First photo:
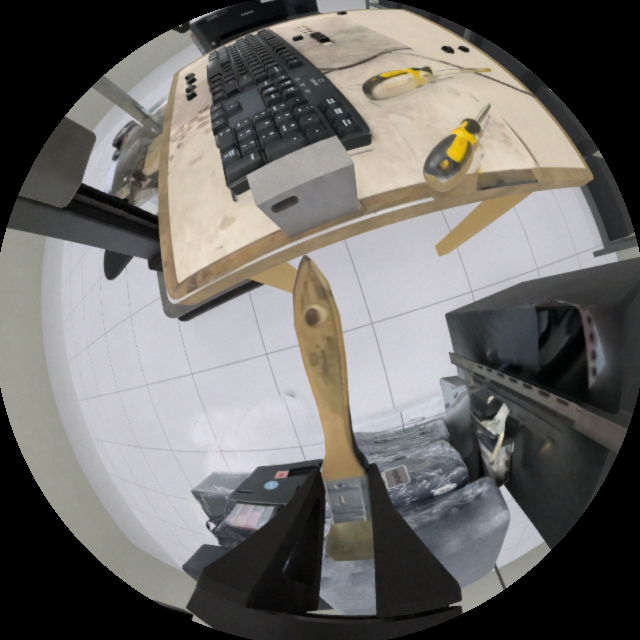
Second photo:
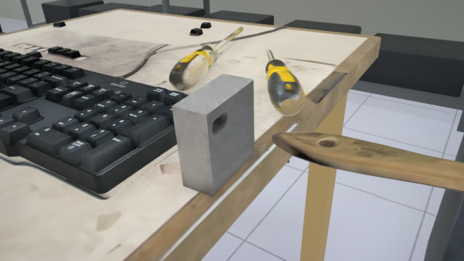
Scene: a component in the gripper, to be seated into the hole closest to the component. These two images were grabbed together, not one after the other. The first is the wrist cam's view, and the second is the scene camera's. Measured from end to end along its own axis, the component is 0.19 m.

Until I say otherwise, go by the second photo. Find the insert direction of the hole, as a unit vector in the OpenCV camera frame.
[-0.86, -0.23, 0.46]

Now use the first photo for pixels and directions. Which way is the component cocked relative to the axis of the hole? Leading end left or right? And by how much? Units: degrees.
Right, 9.1 degrees

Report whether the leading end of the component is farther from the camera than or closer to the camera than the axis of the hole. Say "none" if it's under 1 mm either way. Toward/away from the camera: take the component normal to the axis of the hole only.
none

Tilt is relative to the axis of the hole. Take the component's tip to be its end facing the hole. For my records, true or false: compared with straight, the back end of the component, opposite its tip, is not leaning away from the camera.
True

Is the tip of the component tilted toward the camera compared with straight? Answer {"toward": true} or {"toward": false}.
{"toward": false}

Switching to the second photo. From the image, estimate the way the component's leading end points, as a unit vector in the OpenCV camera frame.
[-0.76, -0.14, 0.63]

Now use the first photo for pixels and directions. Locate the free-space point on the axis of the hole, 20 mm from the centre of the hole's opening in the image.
(295, 233)

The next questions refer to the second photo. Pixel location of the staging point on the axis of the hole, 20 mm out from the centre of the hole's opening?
(249, 131)

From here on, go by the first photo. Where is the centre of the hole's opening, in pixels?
(284, 204)

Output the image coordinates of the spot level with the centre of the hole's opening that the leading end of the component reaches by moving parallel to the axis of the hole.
(285, 204)

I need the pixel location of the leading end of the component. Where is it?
(305, 256)

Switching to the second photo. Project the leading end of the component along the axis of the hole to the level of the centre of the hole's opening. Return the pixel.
(220, 124)

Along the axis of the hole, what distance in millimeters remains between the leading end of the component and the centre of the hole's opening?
35 mm

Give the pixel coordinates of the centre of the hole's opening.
(220, 123)

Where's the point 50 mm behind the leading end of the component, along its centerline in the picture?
(362, 154)

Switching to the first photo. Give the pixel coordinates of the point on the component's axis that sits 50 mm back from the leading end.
(323, 351)

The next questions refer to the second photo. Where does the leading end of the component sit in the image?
(273, 137)

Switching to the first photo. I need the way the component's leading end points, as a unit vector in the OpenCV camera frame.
[-0.18, -0.97, 0.18]

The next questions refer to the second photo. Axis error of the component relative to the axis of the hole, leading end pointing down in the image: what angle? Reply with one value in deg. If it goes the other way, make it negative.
+3.5

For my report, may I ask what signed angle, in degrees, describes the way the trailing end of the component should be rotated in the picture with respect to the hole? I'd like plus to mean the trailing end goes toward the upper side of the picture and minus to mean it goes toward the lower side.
-3.5°
